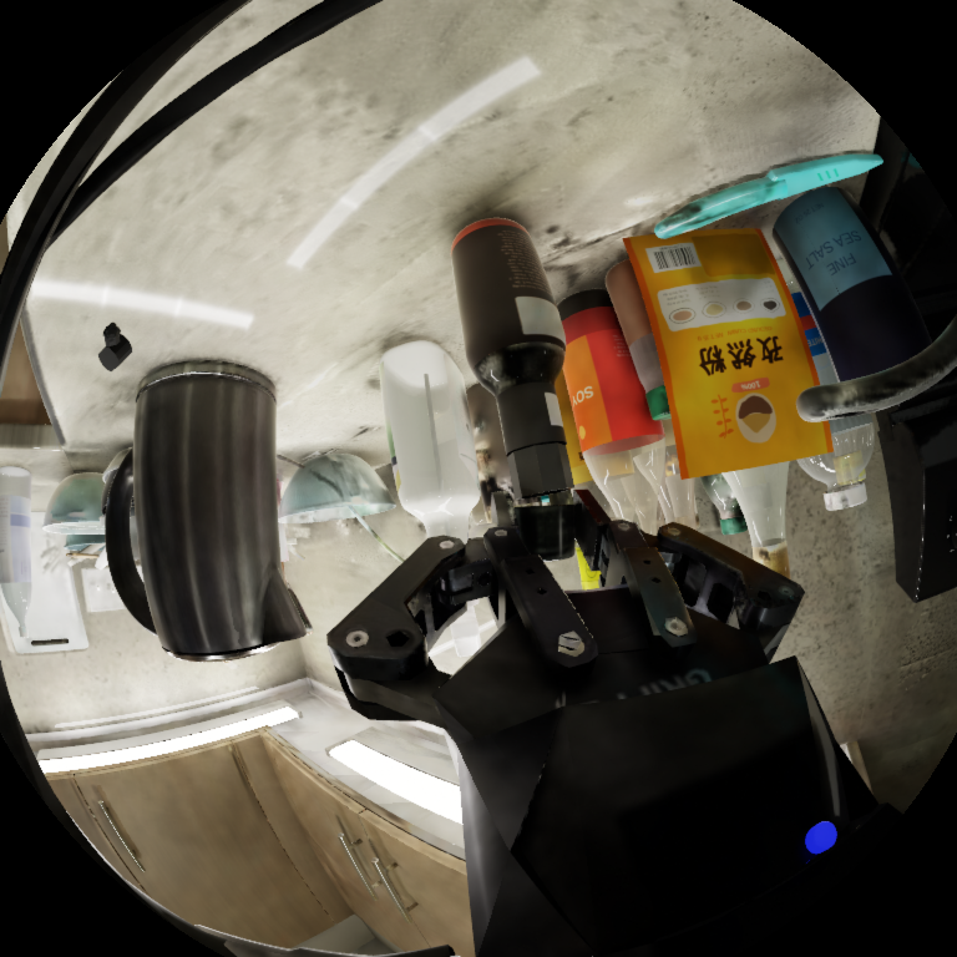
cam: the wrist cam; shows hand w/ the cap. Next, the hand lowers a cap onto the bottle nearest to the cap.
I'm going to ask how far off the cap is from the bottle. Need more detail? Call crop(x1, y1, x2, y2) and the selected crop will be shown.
crop(460, 450, 590, 580)
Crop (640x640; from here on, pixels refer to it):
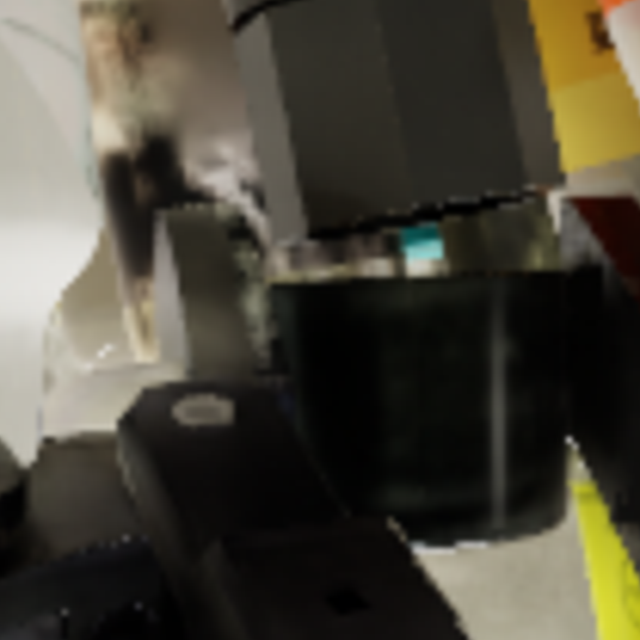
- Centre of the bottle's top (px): [420, 217]
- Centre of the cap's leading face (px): [391, 275]
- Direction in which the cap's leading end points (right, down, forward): [-0.04, -1.00, 0.06]
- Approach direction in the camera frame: [-0.17, -0.98, 0.14]
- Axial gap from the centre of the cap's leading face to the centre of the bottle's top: 4.9 mm
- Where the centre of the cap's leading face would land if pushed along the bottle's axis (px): [382, 224]
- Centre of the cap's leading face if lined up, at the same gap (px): [429, 268]

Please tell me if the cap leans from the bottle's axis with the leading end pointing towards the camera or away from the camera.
Towards

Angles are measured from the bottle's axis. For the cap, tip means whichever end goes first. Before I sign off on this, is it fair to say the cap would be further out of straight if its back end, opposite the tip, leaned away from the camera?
Yes

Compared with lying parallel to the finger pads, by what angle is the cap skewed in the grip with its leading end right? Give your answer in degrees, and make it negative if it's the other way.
-1

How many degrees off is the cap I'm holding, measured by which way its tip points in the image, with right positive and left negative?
8°

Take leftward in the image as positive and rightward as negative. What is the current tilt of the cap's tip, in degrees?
-8°
